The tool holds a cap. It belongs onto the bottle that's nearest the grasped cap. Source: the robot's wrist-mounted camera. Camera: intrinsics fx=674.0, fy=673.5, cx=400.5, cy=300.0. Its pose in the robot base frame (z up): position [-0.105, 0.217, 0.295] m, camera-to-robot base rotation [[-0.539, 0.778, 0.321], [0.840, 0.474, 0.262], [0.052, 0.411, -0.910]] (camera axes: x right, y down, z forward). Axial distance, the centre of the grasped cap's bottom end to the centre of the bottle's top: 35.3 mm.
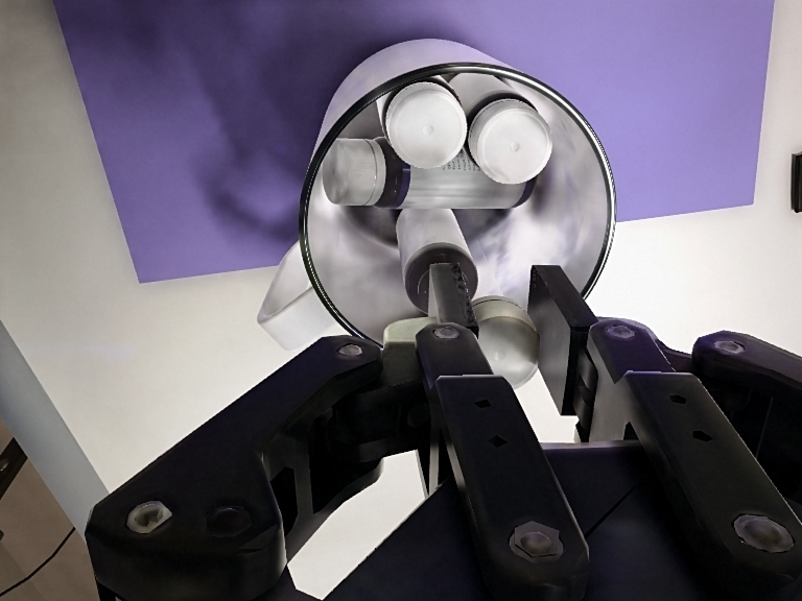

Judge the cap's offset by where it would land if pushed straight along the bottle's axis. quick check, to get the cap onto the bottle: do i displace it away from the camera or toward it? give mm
away from the camera, 1.3 mm
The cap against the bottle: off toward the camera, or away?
toward the camera
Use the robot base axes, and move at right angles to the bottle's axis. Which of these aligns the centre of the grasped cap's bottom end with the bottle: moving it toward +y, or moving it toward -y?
-y
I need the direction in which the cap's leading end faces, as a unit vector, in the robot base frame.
[0.05, 0.04, -1.00]
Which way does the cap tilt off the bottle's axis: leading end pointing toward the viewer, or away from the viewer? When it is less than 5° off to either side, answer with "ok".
ok
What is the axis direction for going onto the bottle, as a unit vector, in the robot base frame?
[0.00, 0.00, -1.00]
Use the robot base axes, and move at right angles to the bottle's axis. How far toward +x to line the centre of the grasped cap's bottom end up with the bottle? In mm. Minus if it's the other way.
7.7
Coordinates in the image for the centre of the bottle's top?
(444, 294)
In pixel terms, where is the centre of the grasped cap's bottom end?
(490, 333)
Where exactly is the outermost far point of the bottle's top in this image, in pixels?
(452, 316)
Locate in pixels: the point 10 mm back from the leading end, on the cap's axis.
(497, 349)
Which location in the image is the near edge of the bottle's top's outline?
(437, 271)
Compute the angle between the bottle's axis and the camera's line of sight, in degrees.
25°
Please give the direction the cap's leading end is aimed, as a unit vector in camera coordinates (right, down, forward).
[-0.04, -0.35, 0.94]
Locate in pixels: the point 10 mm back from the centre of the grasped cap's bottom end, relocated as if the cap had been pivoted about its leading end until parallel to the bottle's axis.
(497, 352)
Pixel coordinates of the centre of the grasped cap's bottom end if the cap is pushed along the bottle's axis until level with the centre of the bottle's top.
(471, 281)
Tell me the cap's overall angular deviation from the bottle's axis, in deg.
4°
